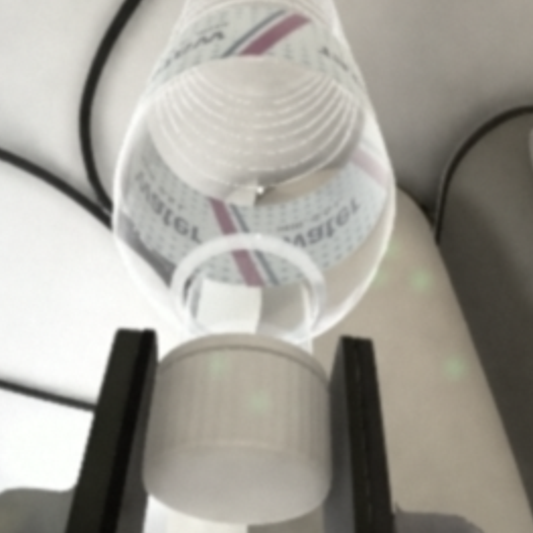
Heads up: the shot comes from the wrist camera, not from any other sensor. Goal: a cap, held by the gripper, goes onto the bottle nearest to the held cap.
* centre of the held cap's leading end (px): (240, 388)
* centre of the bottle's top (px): (244, 369)
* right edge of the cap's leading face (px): (327, 391)
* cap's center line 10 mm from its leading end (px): (238, 443)
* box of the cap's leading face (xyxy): [153, 333, 328, 432]
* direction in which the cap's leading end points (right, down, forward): [0.03, -0.68, 0.73]
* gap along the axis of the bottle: 5 mm
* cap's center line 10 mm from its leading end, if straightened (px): (238, 440)
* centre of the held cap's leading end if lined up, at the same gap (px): (243, 390)
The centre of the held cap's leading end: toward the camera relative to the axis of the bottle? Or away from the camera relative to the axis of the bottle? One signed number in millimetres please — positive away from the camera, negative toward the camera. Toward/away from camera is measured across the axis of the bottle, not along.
-1
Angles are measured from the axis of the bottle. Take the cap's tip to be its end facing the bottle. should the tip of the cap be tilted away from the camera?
yes
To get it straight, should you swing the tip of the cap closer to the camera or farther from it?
farther
